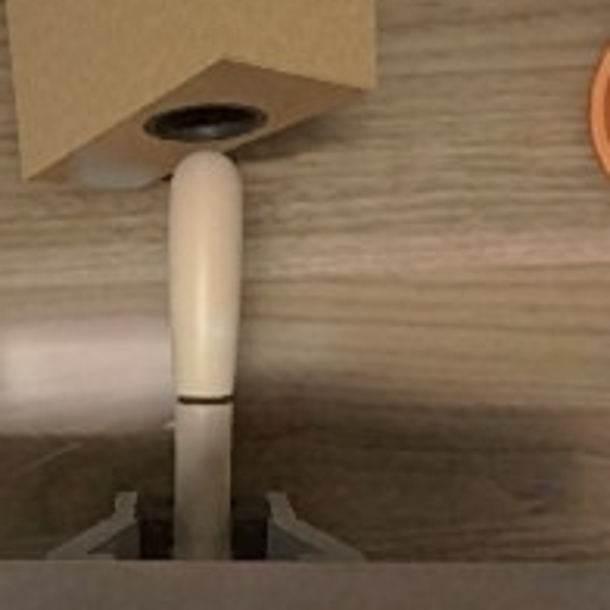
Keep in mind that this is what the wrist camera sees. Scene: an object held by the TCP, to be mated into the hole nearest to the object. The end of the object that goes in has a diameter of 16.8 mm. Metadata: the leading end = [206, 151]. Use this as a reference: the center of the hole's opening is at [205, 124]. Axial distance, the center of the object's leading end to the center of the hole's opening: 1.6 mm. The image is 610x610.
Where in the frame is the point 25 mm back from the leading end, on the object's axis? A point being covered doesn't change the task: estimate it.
[205, 265]

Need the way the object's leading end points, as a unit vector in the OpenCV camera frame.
[0.01, -0.99, -0.17]

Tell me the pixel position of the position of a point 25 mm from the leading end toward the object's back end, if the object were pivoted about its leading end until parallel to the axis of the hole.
[212, 265]

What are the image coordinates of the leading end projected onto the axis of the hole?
[205, 133]

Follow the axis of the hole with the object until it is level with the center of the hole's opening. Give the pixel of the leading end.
[206, 143]

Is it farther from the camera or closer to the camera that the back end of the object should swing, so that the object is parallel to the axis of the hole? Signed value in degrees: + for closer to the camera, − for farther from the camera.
1

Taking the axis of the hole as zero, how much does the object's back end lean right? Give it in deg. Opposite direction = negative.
-4

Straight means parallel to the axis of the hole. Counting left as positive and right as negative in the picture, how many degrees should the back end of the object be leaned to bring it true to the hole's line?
-4°

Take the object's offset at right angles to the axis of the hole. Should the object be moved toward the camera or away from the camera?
toward the camera
